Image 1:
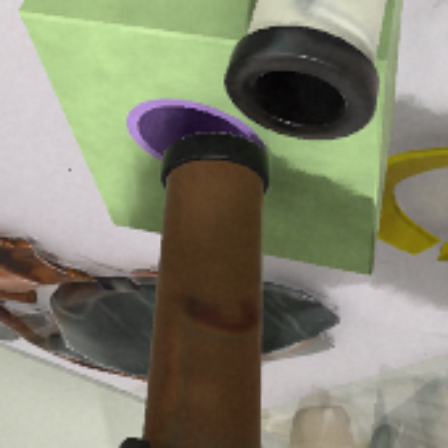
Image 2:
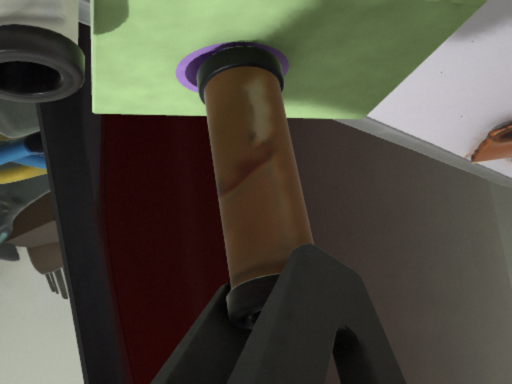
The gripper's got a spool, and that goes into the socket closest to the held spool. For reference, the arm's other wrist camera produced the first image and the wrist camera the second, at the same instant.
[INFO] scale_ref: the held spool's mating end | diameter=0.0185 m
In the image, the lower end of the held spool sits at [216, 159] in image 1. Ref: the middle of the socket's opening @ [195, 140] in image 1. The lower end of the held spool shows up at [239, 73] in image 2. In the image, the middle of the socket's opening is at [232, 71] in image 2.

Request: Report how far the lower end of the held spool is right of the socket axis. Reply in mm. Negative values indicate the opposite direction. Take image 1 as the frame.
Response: +4.4

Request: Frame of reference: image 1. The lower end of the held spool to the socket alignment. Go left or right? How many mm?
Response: 4.4 mm left

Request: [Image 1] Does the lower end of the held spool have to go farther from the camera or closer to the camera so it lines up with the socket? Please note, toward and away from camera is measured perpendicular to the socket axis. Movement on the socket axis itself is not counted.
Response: Farther

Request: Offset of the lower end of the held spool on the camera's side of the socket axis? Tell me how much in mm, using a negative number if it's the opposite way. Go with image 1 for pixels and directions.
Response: +0.9

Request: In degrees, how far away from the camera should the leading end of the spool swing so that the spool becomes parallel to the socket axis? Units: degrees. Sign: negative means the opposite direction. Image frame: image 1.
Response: -4.2

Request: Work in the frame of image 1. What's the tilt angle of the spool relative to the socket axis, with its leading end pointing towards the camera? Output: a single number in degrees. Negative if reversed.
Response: -4.2
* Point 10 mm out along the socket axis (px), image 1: [180, 191]
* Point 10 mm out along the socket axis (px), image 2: [236, 112]
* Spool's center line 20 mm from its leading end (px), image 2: [250, 152]
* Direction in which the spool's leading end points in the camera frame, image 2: [-0.12, -0.88, 0.46]
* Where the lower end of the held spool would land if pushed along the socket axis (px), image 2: [238, 61]
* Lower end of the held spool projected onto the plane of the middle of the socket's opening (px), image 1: [220, 145]
